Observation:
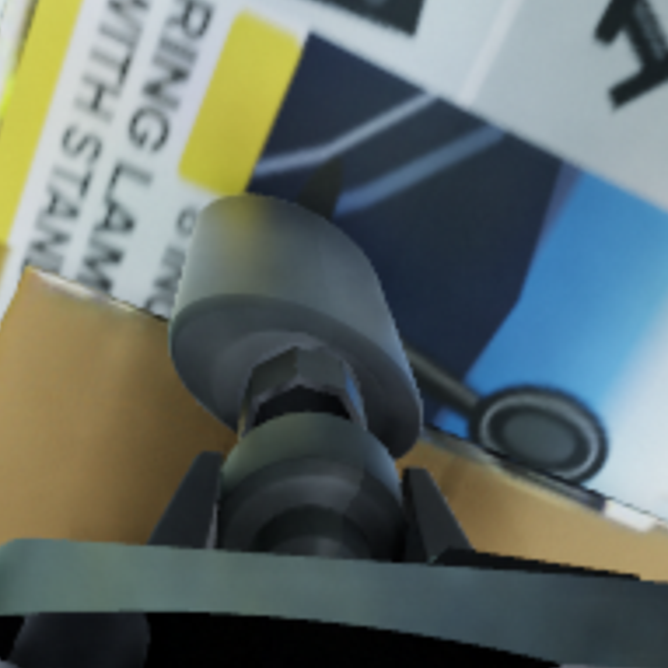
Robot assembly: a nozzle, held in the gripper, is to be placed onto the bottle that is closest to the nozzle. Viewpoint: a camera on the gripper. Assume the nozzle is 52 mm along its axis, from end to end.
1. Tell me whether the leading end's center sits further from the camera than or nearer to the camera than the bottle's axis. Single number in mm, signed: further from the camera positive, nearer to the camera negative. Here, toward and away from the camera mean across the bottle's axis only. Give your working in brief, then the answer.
Leading end at (309, 495), bottle at (303, 437)
Gap along the axis ≈ 23.5 mm
Pushed straight on, it lands at (303, 428)
Its miss has a component of 8.6 px nearer to the camera
Scale that way ≈ 5.64 px/mm
Offset = 8.6 / 5.64 = 1.5 mm
Final answer: -1.5
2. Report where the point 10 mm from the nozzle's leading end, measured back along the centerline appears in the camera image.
(309, 529)
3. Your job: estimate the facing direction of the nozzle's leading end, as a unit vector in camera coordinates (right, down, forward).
[-0.01, -0.51, 0.86]
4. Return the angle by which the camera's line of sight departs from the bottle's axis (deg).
24
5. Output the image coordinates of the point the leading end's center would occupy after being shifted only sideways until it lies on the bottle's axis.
(309, 505)
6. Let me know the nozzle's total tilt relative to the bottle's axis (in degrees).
2
